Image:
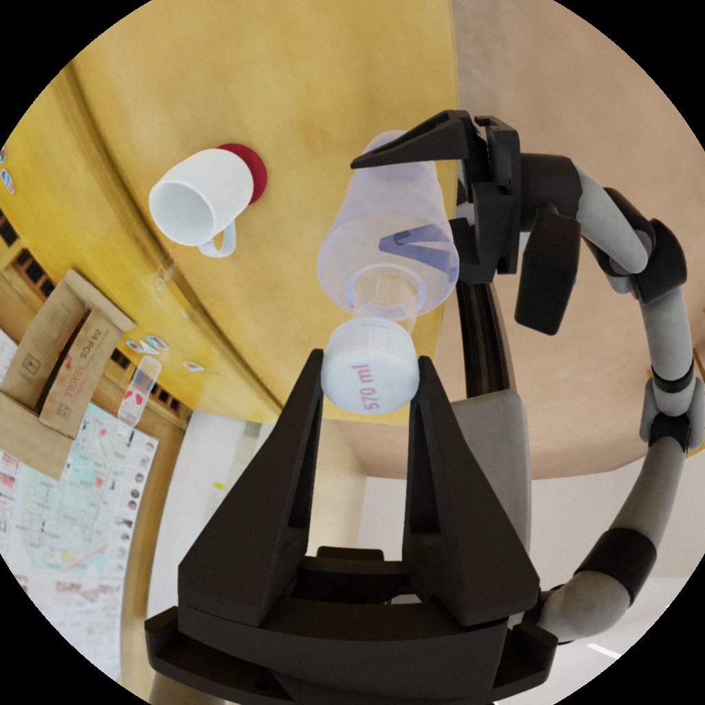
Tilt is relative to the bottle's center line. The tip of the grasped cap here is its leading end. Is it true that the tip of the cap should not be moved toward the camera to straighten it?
No
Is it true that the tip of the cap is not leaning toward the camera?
Yes
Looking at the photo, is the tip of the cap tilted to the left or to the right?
To the left.
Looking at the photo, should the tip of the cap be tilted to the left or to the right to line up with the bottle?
To the right.
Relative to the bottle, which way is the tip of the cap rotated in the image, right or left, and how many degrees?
Left, 5 degrees
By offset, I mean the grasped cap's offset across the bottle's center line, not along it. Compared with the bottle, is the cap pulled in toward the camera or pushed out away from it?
Pulled in
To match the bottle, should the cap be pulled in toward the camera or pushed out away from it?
Pushed out
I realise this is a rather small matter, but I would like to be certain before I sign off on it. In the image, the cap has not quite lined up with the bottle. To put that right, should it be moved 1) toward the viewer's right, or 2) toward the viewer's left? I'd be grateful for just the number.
1
